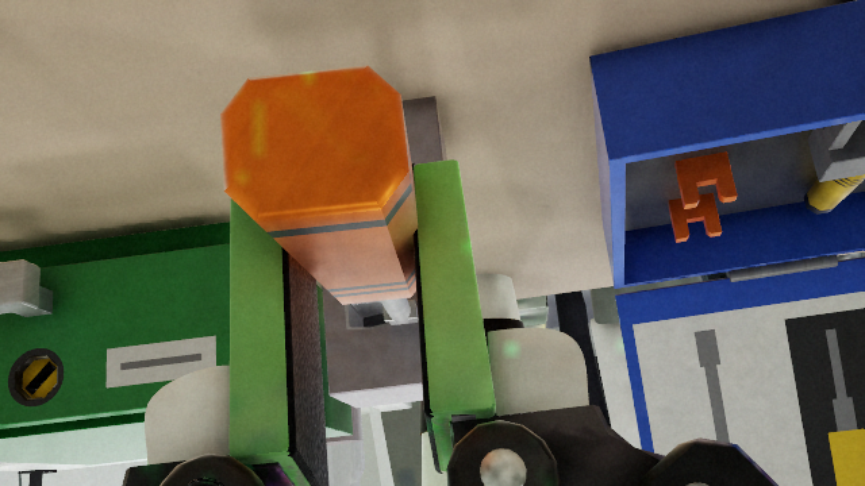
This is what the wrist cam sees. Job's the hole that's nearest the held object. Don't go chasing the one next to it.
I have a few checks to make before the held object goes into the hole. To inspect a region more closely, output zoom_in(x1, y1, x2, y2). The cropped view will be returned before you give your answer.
zoom_in(260, 230, 450, 420)
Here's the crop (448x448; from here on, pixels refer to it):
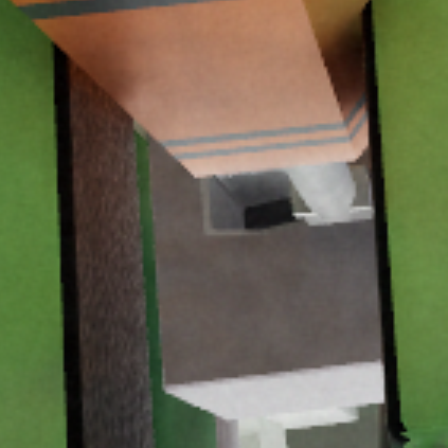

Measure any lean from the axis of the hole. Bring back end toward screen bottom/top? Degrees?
Toward screen top, 5°

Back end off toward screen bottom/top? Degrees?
Toward screen bottom, 5°

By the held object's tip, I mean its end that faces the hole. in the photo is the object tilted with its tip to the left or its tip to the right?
left

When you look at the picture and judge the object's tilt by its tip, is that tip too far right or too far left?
The tip is too far left.

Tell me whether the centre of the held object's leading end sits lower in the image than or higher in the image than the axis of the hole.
Lower

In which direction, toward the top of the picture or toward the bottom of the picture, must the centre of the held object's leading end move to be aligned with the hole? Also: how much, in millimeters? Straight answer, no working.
Up, 3 mm
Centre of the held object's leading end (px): (341, 214)
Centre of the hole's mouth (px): (256, 193)
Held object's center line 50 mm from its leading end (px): (314, 162)
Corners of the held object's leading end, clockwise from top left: (306, 210), (375, 203), (377, 218), (307, 226)
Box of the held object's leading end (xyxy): [306, 203, 377, 226]
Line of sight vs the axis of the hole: 15°
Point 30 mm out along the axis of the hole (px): (211, 140)
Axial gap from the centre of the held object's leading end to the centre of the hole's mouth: 1 mm
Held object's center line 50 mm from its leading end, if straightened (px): (279, 121)
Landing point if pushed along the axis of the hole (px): (342, 215)
